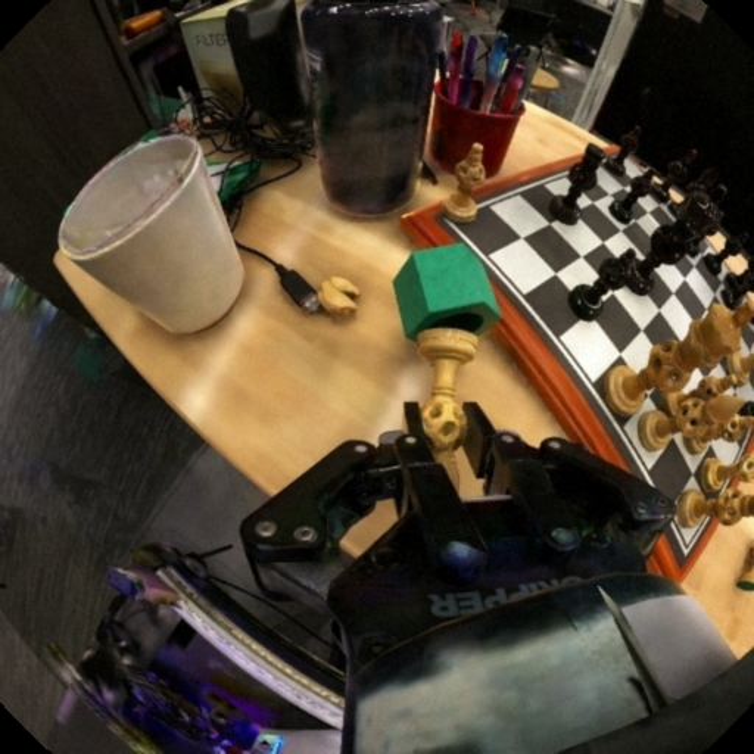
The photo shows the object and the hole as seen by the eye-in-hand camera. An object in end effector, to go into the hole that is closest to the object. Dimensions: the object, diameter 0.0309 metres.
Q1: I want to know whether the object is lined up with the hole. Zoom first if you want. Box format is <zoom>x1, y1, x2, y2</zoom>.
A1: <zoom>330, 280, 560, 510</zoom>
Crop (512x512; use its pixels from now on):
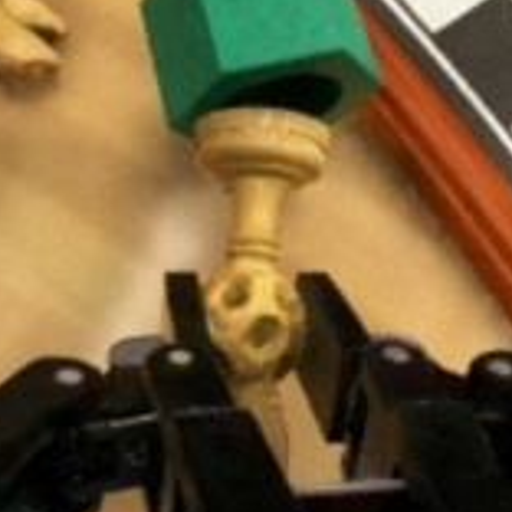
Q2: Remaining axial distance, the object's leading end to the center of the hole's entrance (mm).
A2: 5 mm
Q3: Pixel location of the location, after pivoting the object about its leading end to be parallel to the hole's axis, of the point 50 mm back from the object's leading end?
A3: (314, 345)
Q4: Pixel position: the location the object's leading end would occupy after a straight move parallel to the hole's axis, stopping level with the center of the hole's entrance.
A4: (256, 111)
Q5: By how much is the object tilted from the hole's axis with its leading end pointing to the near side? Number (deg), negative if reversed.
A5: +1
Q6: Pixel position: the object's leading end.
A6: (262, 131)
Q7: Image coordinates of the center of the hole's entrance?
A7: (278, 107)
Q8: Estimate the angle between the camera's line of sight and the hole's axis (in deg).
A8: 67 deg
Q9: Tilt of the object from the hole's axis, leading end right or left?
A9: Right
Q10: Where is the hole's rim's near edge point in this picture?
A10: (271, 78)
